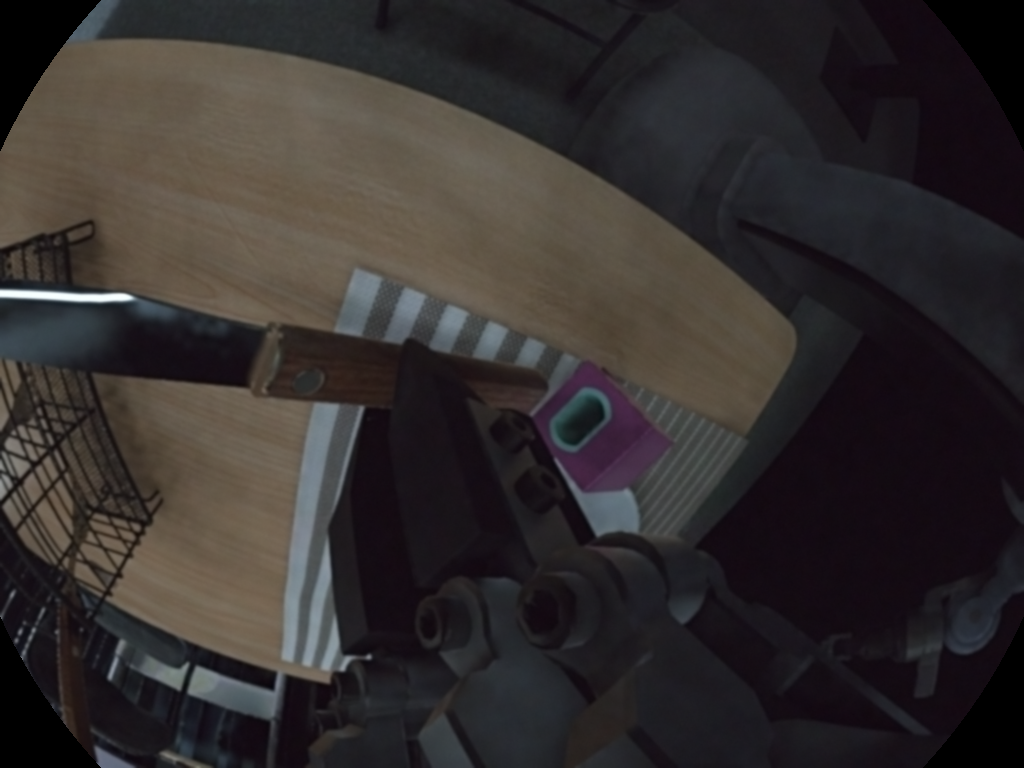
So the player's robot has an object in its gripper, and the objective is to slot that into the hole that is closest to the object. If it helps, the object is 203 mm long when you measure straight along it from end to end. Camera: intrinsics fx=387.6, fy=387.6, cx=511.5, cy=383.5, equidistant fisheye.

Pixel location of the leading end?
(529,393)
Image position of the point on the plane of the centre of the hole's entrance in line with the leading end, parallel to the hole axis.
(540,398)
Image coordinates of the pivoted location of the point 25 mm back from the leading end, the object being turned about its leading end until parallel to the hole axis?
(491,375)
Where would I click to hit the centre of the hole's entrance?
(579,419)
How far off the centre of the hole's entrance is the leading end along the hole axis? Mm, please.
8.9 mm
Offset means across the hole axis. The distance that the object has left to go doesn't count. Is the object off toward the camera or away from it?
away
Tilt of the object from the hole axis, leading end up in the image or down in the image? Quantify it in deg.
8.1 degrees up
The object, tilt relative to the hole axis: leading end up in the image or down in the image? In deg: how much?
8.1 degrees up
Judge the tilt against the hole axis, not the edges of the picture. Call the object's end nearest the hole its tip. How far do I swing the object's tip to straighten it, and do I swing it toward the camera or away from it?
4.1°, toward the camera
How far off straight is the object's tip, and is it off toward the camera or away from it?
4.1°, away from the camera
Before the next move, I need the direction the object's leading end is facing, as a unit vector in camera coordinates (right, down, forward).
[0.52, 0.08, 0.85]
